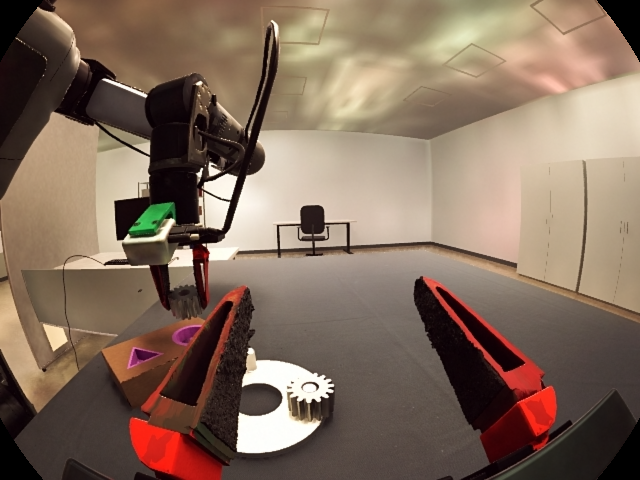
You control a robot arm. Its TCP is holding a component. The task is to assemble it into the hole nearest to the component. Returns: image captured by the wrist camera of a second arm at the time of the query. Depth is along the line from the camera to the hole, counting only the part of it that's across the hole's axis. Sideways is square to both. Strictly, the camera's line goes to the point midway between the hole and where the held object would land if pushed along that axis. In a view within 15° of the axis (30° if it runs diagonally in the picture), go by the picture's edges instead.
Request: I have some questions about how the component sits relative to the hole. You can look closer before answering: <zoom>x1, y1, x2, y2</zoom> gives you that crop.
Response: <zoom>130, 250, 230, 350</zoom>
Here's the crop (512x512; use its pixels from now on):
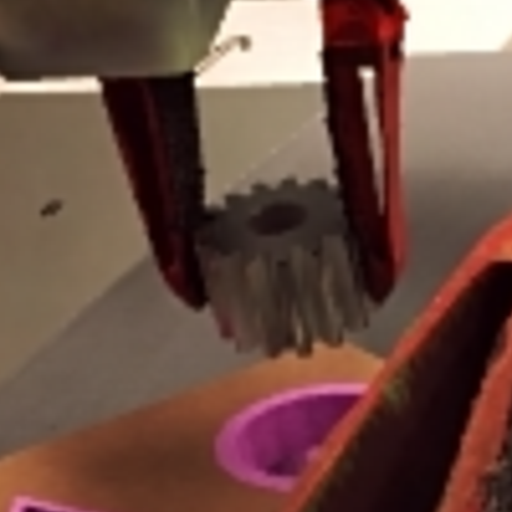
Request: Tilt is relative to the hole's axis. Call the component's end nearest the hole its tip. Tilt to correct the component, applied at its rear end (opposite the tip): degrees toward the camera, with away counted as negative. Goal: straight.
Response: -10°
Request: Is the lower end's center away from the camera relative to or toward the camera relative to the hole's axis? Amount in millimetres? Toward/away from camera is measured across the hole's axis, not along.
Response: Hard to tell from this view: probably between 10.0 mm toward and 2.0 mm away. I'd look again from closer, or from another side.
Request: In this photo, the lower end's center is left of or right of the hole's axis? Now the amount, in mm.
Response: right, 0.4 mm
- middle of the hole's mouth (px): (322, 432)
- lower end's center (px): (299, 309)
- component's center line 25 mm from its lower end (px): (277, 219)
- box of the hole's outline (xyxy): [234, 392, 410, 478]
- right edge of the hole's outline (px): (410, 417)
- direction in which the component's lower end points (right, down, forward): [-0.02, 0.95, 0.31]
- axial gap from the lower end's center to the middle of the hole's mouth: 33.3 mm
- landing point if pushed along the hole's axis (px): (324, 432)
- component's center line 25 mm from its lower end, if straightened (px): (282, 211)
